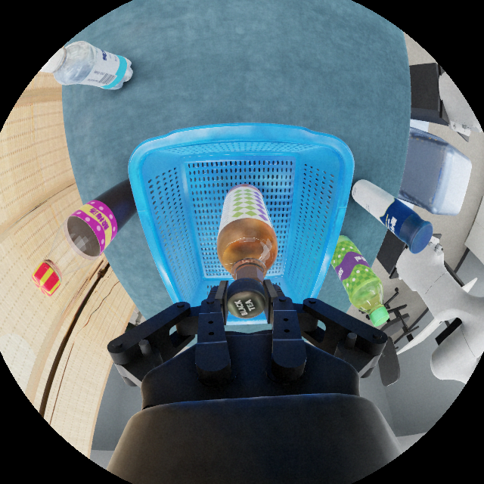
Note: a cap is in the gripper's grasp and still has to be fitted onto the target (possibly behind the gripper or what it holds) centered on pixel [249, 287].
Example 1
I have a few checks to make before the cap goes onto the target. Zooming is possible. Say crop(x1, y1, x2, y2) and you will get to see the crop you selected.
crop(200, 240, 300, 340)
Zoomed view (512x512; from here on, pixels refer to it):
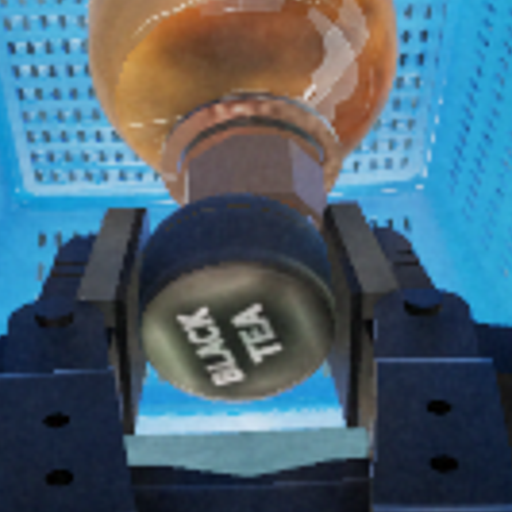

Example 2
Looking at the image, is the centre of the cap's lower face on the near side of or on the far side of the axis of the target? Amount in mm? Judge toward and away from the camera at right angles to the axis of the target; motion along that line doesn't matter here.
0.1 mm to the far side

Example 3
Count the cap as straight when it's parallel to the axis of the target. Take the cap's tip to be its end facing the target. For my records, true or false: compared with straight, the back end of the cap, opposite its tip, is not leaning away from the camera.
True

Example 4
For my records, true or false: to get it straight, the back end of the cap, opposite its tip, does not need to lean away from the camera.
False
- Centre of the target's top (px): [255, 241]
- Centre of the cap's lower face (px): [234, 270]
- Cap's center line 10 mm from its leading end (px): [236, 311]
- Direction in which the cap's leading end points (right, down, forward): [-0.01, -0.39, 0.92]
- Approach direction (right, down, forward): [-0.02, -0.57, 0.82]
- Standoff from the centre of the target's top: 5.8 mm
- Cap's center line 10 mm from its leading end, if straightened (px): [236, 320]
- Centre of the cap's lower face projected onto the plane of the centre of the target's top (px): [233, 242]
